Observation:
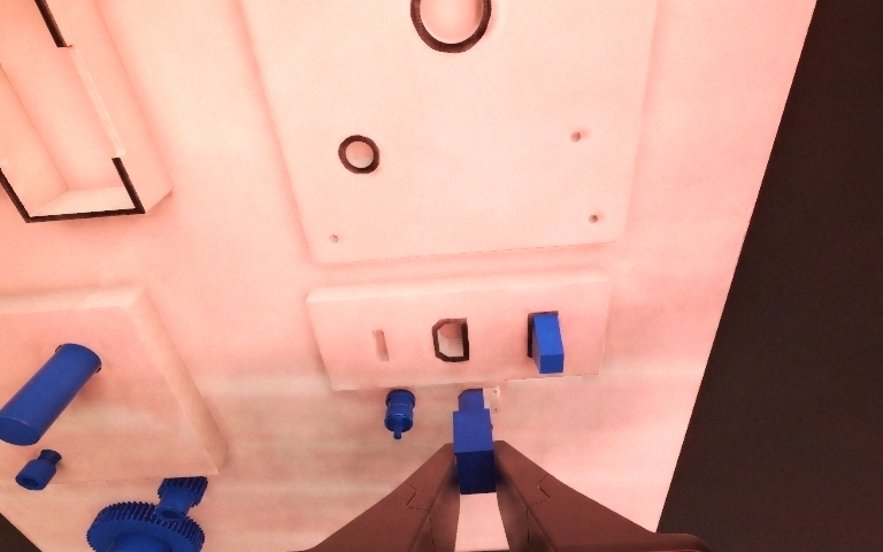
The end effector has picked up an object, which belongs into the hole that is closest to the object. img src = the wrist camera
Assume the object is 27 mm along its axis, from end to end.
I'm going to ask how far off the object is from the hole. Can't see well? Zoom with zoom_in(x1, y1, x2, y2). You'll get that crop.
zoom_in(330, 270, 580, 520)
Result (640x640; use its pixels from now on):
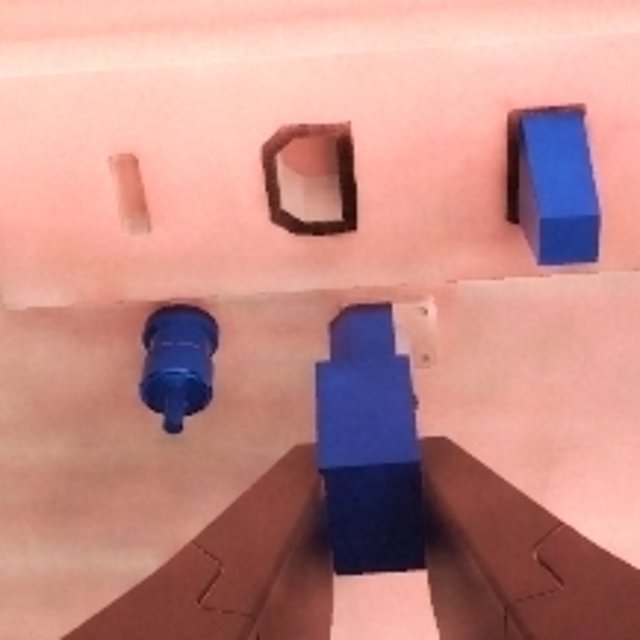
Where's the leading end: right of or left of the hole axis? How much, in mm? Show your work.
Leading end at (364, 349), hole at (309, 182)
Gap along the axis ≈ 31.2 mm
Pushed straight in, it lands at (353, 196)
Its miss has a component of 43.8 px right
Scale that way ≈ 6.29 px/mm
Offset = 43.8 / 6.29 = 7.0 mm
Answer: Right, 7.0 mm
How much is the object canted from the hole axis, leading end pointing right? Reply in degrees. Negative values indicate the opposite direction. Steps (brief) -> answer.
Leading end at (364, 349)
20 mm back along its center line: (372, 471)
If it were straight, that would be at (372, 474)
The difference has a component of 0.3 px left
At about 8.01 px/mm, that's 0.3 / 8.01 = 0.0 mm
Its tail end leans asin(0.0 / 20) = 0° that way
Answer: 0
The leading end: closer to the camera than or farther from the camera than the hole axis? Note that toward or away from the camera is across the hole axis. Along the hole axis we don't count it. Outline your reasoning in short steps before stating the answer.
Leading end at (364, 349), hole at (309, 182)
Gap along the axis ≈ 31.2 mm
Pushed straight in, it lands at (353, 196)
Its miss has a component of 16.2 px farther from the camera
Scale that way ≈ 4.73 px/mm
Offset = 16.2 / 4.73 = 3.4 mm
Answer: Farther
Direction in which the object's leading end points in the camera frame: [0.00, -0.54, 0.84]
